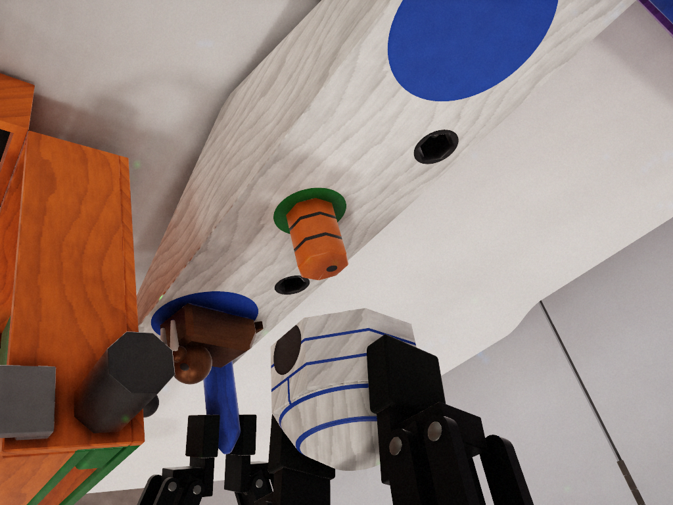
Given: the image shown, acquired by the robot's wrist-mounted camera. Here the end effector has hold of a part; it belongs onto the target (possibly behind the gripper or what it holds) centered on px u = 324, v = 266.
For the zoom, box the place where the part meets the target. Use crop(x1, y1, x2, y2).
crop(150, 140, 500, 490)
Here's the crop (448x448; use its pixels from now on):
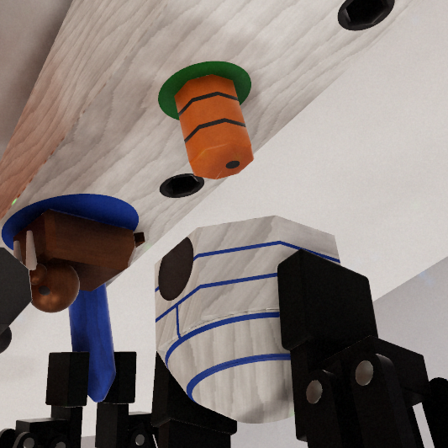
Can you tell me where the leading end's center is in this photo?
[248, 266]
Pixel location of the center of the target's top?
[223, 162]
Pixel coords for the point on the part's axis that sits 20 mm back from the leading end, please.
[259, 356]
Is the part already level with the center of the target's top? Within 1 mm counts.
no
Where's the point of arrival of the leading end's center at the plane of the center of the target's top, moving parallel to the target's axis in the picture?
[223, 167]
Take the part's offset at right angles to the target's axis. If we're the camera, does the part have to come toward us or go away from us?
toward us
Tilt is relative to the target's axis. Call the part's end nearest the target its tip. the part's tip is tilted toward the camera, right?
no
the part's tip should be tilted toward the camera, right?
yes
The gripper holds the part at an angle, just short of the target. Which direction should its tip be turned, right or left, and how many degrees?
Left, 7 degrees
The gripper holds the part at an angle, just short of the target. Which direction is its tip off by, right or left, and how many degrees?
Right, 7 degrees
